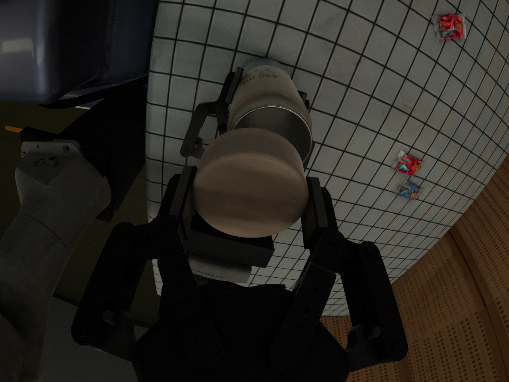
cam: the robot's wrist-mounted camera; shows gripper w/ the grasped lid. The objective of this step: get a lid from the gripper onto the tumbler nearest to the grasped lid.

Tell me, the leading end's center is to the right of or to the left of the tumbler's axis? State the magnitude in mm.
13.3 mm left
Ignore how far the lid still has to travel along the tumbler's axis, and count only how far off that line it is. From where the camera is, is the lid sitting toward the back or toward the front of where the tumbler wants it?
back
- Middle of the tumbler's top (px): [271, 144]
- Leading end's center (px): [251, 173]
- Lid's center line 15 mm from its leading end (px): [250, 190]
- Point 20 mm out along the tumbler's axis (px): [272, 161]
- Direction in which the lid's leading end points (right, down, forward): [0.02, -0.66, 0.75]
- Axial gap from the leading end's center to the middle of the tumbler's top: 21.6 mm
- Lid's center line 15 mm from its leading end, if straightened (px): [250, 189]
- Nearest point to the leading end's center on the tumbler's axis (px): [272, 162]
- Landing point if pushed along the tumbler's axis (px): [251, 155]
